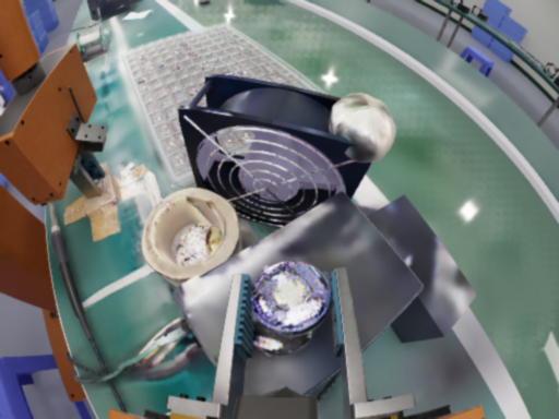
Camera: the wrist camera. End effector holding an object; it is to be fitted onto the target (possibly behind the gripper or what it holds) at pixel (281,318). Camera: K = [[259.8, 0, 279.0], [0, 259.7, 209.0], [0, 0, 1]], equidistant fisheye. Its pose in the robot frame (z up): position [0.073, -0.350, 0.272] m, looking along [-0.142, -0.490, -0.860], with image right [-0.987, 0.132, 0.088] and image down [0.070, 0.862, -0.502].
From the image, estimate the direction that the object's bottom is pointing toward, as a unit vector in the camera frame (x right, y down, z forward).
[0.12, 0.65, 0.75]

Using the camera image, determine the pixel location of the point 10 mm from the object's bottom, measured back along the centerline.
[290, 293]

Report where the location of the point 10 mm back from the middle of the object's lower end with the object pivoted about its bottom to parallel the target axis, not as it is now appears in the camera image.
[294, 296]

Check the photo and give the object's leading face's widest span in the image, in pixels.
77

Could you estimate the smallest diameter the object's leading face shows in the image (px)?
70

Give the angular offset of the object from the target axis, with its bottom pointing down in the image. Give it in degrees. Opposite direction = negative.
11

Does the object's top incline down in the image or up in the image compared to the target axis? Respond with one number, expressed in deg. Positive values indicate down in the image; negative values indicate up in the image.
-11

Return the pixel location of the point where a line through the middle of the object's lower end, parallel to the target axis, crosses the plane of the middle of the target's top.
[290, 302]

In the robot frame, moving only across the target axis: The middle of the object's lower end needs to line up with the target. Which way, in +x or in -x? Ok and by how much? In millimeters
6 mm +x

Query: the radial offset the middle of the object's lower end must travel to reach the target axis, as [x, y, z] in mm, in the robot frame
[6.4, 9.4, 0.0]

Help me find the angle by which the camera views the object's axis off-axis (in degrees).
21

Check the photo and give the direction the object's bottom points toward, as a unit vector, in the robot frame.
[-0.18, 0.21, -0.96]

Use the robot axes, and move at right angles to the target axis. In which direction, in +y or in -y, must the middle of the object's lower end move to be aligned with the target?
+y

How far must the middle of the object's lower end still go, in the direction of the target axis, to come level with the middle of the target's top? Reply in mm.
Unclear from nearly end-on: roughly 0 to 16 mm. A look from the side would help.

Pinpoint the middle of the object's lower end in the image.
[291, 300]

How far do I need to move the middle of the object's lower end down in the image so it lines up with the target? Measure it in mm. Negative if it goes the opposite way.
10

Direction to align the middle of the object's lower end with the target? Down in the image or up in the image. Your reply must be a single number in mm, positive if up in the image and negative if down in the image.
-10
